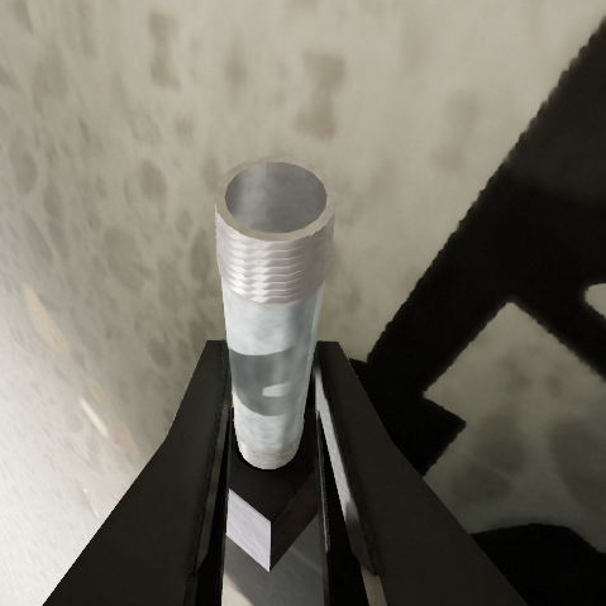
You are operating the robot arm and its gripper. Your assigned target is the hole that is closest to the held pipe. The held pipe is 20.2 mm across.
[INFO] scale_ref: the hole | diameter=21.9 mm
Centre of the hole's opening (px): (266, 439)
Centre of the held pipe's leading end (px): (268, 439)
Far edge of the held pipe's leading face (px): (268, 411)
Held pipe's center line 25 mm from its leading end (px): (269, 404)
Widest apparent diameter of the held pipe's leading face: 61 px
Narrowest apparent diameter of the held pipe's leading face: 58 px
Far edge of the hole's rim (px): (267, 408)
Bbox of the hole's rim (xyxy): [232, 409, 301, 471]
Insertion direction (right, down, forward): [0.01, 0.64, 0.77]
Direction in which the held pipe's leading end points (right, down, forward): [0.01, 0.55, 0.84]
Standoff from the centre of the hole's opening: 2.8 mm
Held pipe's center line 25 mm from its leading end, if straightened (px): (268, 395)
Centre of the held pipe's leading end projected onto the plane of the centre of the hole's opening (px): (268, 443)
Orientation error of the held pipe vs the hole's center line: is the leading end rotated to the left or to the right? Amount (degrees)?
0°
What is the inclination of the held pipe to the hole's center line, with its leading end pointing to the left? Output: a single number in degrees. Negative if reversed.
0
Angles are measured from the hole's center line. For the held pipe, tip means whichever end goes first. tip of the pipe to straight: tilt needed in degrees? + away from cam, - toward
-6°
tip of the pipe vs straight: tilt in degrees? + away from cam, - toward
+6°
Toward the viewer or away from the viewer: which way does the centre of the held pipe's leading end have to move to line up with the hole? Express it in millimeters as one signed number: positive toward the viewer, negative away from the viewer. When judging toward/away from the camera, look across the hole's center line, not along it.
-1.6
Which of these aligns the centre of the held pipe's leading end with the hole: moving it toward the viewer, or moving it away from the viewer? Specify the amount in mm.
1.6 mm away
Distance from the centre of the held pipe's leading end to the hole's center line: 1.7 mm
